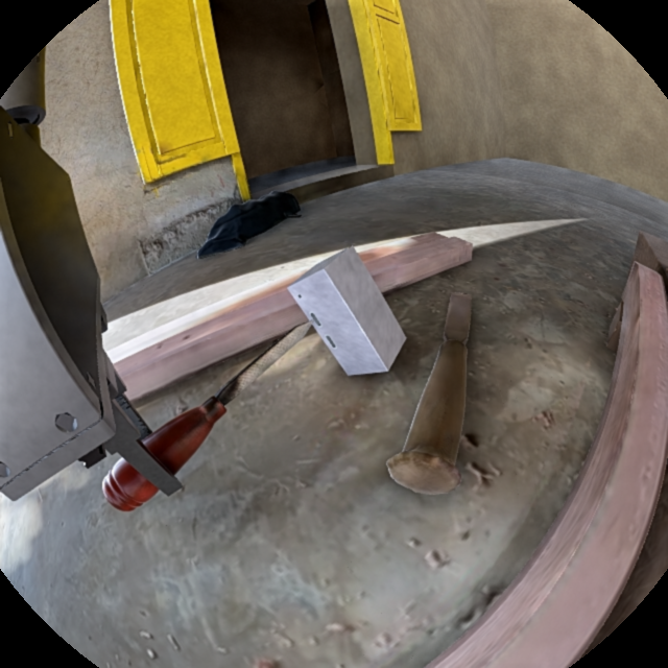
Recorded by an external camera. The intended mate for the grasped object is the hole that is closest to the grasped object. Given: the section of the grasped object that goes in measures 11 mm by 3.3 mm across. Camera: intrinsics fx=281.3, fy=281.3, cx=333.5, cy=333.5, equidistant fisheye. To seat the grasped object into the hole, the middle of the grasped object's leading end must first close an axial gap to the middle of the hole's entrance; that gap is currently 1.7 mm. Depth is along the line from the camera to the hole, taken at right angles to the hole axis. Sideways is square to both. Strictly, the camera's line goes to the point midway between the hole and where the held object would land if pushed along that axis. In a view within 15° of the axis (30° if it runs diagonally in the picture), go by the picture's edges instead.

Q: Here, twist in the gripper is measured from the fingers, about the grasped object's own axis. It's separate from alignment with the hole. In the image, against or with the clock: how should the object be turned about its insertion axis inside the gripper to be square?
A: with the clock
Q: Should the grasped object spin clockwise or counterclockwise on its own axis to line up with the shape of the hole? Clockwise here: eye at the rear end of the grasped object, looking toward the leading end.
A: Counterclockwise
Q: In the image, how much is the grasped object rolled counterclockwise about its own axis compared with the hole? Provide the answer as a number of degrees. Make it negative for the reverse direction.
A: -15
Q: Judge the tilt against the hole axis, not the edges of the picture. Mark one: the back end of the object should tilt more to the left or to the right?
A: right
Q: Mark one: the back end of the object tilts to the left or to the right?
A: left
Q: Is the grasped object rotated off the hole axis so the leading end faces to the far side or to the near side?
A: Near side
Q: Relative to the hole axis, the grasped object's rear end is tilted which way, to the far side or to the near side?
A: Far side
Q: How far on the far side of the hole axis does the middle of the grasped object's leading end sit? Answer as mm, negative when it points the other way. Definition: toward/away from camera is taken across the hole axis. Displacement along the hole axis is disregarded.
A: +1.1
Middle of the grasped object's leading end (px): (312, 320)
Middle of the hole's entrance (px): (315, 319)
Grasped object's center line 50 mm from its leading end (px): (261, 364)
